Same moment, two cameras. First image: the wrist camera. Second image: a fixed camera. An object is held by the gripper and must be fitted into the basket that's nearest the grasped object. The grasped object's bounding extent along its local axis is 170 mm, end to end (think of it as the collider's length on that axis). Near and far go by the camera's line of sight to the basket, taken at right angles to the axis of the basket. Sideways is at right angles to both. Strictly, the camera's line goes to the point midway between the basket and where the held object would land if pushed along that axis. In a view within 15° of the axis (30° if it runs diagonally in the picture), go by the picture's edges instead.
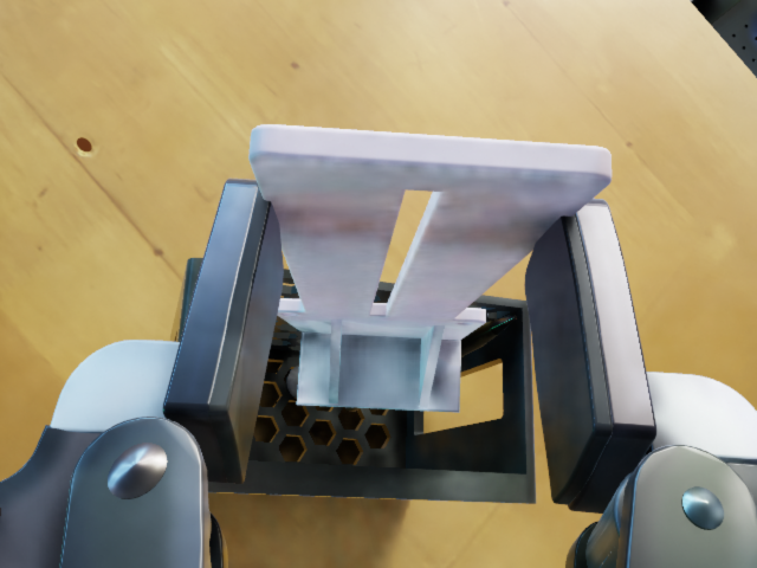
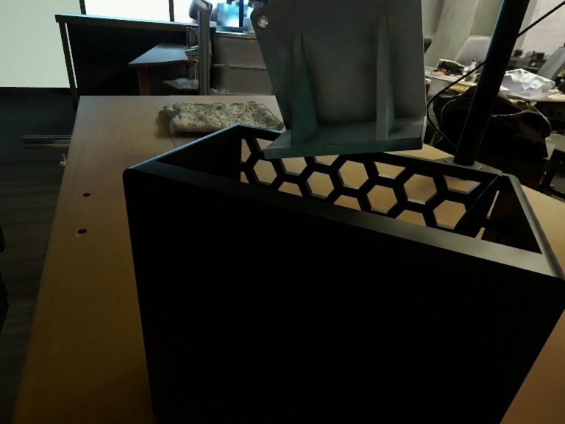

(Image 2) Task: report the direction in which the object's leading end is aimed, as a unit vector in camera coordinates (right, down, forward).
[0.20, 0.87, 0.44]
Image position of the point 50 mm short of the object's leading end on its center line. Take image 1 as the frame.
[390, 351]
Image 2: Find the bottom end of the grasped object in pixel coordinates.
[346, 141]
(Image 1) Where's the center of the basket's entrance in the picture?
[370, 374]
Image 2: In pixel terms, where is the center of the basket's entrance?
[341, 169]
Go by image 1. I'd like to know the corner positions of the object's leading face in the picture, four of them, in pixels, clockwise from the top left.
[302, 322], [459, 330], [458, 412], [297, 405]
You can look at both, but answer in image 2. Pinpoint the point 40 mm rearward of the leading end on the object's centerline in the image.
[331, 23]
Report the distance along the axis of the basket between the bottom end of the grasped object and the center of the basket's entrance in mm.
10.5 mm
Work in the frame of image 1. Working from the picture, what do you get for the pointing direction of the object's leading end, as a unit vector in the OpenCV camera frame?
[-0.05, 0.20, 0.98]
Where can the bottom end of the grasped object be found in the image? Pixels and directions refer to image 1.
[379, 367]
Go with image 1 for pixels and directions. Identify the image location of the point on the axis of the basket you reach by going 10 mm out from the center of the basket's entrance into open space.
[379, 369]
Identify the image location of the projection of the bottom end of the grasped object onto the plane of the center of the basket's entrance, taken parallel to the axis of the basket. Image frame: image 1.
[370, 371]
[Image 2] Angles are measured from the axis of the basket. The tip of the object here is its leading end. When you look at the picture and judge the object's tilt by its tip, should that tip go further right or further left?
The tip should go further left.
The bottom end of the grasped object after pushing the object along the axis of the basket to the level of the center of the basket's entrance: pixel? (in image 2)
[341, 168]
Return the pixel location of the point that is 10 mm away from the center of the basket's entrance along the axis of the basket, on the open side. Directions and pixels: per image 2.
[345, 143]
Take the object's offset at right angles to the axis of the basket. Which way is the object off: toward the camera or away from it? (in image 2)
Away from the camera, 0.9 mm.
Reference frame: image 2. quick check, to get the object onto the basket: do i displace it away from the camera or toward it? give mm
toward the camera, 0.9 mm
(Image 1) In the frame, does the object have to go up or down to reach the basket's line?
It has to go down in the frame.
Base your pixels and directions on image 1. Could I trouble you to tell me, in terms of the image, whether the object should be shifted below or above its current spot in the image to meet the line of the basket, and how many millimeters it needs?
Below, 0.9 mm
